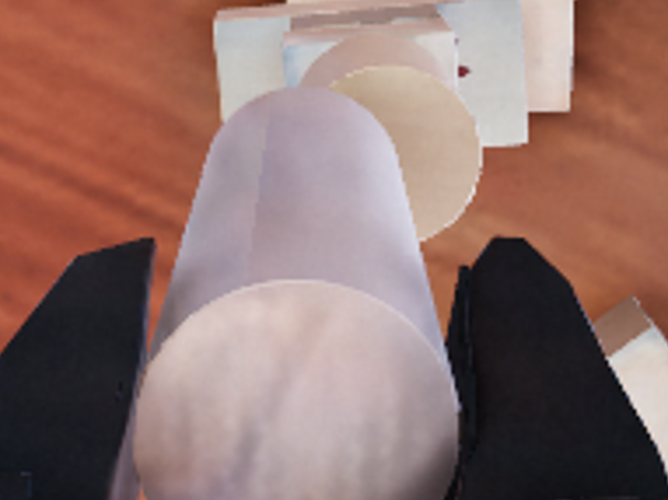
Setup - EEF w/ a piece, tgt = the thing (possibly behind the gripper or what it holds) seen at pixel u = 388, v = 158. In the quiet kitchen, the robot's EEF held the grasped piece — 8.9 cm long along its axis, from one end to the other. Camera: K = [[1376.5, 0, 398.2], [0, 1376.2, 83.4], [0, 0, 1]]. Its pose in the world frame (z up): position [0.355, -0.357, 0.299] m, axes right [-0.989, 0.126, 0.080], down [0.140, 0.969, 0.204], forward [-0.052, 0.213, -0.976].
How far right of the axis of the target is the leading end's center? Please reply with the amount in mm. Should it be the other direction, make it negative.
-14

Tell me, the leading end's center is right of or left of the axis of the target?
left

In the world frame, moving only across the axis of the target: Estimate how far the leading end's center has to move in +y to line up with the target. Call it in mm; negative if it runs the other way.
-1

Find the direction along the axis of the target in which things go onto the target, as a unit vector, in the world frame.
[0.00, 0.00, -1.00]

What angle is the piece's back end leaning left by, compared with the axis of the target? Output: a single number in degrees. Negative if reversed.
1

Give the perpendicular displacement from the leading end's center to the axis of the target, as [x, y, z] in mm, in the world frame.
[-13.6, -0.6, 0.0]

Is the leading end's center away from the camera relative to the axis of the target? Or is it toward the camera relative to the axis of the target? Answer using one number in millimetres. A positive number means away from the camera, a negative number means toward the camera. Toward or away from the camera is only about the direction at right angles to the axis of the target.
0
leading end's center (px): (302, 181)
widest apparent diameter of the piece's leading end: 195 px
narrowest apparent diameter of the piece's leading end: 187 px
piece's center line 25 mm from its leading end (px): (301, 229)
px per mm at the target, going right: 6.4
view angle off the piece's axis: 15°
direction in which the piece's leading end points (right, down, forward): [-0.06, -0.19, 0.98]
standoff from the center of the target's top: 4 mm
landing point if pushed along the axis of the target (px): (301, 174)
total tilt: 1°
